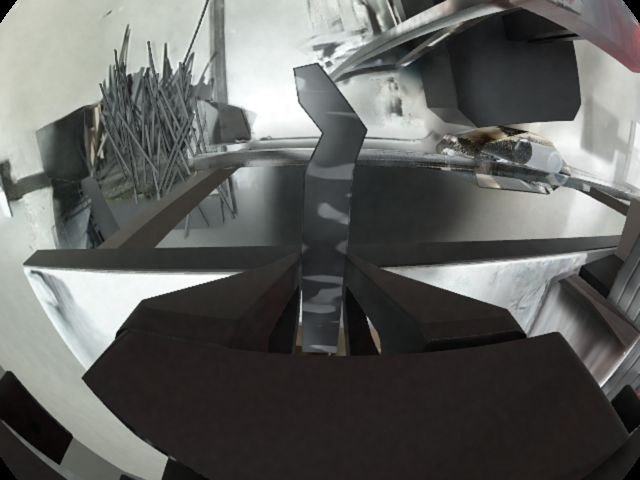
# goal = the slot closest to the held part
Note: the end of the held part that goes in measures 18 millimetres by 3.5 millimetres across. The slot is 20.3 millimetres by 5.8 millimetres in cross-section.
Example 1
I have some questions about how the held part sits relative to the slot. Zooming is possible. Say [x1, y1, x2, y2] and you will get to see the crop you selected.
[250, 240, 380, 370]
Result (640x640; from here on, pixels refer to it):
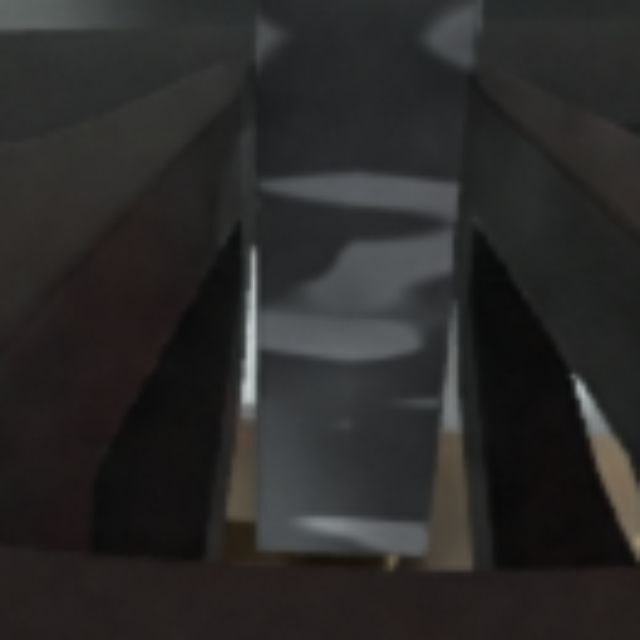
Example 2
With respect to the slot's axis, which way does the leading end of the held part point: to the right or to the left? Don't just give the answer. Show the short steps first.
Leading end at (341,544)
50 mm back along its center line: (361,156)
If it were straight, that would be at (409,158)
The difference has a component of 48.2 px to the left
At about 12.09 px/mm, that's 48.2 / 12.09 = 4.0 mm
Its tail end leans asin(4.0 / 50) = 5° that way, so its leading end points to the right
=> Right
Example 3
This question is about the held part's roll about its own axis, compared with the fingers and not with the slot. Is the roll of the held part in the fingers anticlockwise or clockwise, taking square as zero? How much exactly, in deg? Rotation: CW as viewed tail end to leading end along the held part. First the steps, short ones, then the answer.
Across its leading end, its midline runs from (256,540) to (426,547)
Square in the fingers, that would run from (256,541) to (426,546)
So it's rolled about 1° clockwise
=> 1° clockwise
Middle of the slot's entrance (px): (300,544)
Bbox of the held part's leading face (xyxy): [255, 528, 426, 559]
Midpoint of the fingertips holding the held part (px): (357,137)
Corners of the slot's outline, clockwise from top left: (206,517), (394,528), (397,569), (203,558)
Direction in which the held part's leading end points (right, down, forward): [-0.03, 0.89, 0.45]
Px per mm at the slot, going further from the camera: 7.1
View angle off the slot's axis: 40°
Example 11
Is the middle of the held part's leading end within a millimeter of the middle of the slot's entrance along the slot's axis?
Yes
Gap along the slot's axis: 0.7 mm
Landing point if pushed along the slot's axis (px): (340,548)
